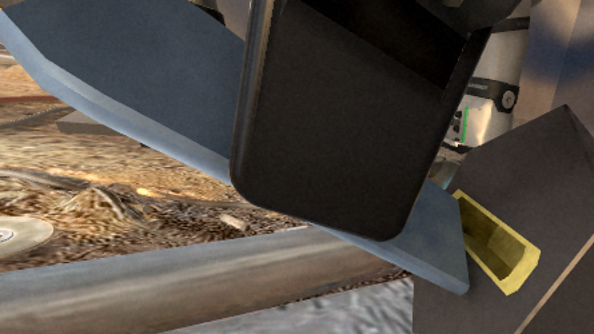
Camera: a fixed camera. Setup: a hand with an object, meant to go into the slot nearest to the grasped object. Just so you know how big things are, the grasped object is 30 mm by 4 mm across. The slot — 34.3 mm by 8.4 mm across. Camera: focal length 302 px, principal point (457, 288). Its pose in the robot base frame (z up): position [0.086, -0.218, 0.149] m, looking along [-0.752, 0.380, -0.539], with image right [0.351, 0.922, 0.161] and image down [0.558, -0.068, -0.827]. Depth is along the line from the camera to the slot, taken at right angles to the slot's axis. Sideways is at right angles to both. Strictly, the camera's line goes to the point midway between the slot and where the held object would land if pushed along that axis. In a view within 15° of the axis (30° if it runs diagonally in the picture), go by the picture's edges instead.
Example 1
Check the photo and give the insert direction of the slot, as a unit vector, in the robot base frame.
[0.00, 0.89, -0.45]
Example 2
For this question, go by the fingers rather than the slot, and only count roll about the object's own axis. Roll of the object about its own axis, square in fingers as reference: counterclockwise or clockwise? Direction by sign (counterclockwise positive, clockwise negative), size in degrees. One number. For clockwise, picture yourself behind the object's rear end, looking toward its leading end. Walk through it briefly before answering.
Across its leading end, its midline runs from (452, 247) to (463, 238)
Square in the fingers, that would run from (452, 248) to (462, 236)
So it's rolled about 18° clockwise
So: -18
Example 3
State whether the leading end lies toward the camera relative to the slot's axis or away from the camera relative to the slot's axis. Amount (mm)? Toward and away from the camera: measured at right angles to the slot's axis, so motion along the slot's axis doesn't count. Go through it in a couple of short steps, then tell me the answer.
Leading end at (457, 242), slot at (478, 231)
Gap along the axis ≈ 1.6 mm
Pushed straight in, it lands at (462, 245)
Its miss has a component of 7.1 px away from the camera
Scale that way ≈ 2.3 px/mm
Offset = 7.1 / 2.3 = 3.1 mm
So: 3.1 mm away
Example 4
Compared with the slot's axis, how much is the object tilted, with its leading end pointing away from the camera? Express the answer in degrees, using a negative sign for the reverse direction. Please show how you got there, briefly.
If it were straight, the object would be seen about 58° from end-on
It's seen about 57° from end-on
Its rear end leans 58 - 57 = 1° toward the camera, so its leading end points away from the camera
So: 1
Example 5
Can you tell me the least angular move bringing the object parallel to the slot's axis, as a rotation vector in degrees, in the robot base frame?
[4, 0, 0]
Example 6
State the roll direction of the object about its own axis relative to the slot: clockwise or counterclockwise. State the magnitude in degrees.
25 deg clockwise
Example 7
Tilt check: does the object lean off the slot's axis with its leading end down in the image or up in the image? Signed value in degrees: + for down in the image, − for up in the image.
4
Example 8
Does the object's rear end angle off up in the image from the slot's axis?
Yes
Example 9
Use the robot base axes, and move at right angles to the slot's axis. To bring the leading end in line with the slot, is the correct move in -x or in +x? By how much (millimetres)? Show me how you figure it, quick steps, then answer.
Move down in the image ≈ -4.6 mm, along [0.19, -0.44, -0.88]
Move away from the camera ≈ -3.1 mm, along [-0.98, -0.09, -0.17]
x: -4.6 × 0.19 + -3.1 × -0.98 = 2.2 mm
So: 2.2 mm +x
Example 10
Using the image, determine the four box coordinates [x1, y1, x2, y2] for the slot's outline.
[444, 194, 528, 283]
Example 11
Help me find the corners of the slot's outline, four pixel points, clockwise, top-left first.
(460, 194), (528, 248), (502, 283), (444, 220)
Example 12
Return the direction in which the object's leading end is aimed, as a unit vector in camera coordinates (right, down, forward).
[0.71, 0.35, 0.60]
